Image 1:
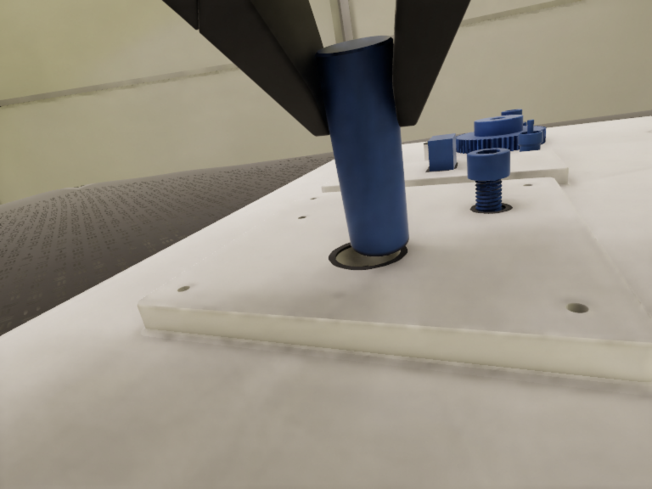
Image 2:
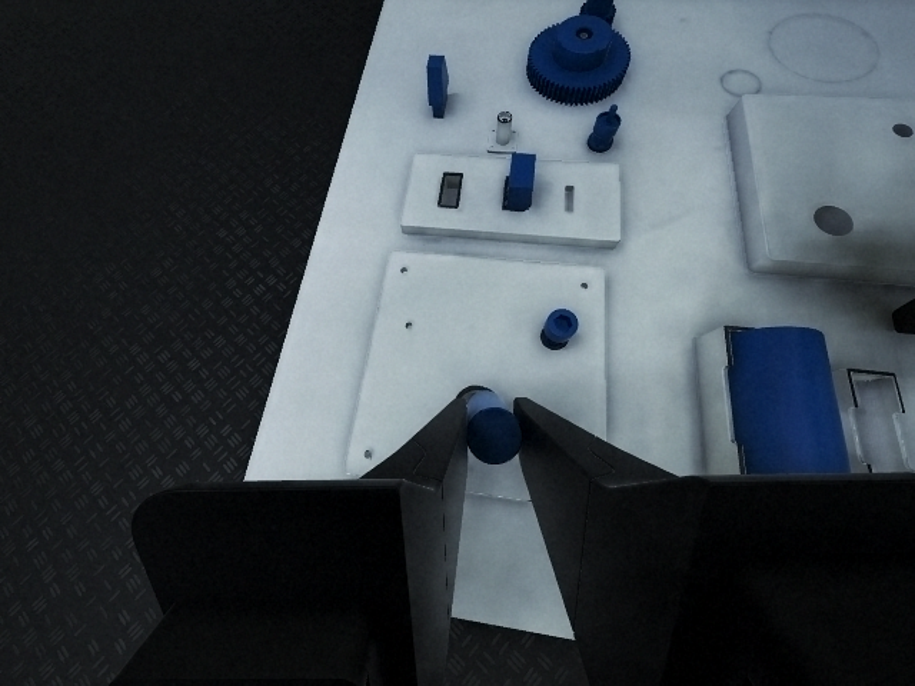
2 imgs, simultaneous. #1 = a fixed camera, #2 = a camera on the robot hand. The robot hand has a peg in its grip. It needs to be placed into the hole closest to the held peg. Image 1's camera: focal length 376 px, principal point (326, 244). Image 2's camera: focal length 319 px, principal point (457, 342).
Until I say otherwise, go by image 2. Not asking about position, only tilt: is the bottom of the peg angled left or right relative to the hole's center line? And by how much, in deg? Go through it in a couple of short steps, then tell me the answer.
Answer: Bottom at (485, 409)
30 mm back along its center line: (490, 422)
If it were straight, that would be at (487, 401)
The difference has a component of 1.8 px right
At about 2.95 px/mm, that's 1.8 / 2.95 = 0.6 mm
Its top leans asin(0.6 / 30) = 1° that way, so its bottom points left
Answer: 1° left

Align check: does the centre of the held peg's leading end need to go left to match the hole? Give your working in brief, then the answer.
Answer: Bottom at (485, 409), hole at (477, 410)
Gap along the axis ≈ 3.3 mm
Pushed straight in, it lands at (485, 409)
Its miss has a component of 8.4 px right
Scale that way ≈ 2.27 px/mm
Offset = 8.4 / 2.27 = 3.7 mm
Answer: Yes

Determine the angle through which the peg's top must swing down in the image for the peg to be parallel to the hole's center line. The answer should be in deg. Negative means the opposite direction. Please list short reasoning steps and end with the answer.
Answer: Bottom at (485, 409)
30 mm back along its center line: (490, 422)
If it were straight, that would be at (487, 401)
The difference has a component of 21.5 px down in the image
At about 3.0 px/mm, that's 21.5 / 3.0 = 7.2 mm
Its top leans asin(7.2 / 30) = 14° that way, so its bottom points up in the image
Answer: -14
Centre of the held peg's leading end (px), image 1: (379, 240)
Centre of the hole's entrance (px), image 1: (367, 252)
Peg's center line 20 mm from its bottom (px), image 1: (370, 173)
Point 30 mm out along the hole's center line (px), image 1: (353, 143)
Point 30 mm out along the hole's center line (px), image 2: (477, 403)
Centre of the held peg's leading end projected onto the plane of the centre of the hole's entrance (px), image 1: (380, 251)

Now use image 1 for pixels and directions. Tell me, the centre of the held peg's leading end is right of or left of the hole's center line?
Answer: Right
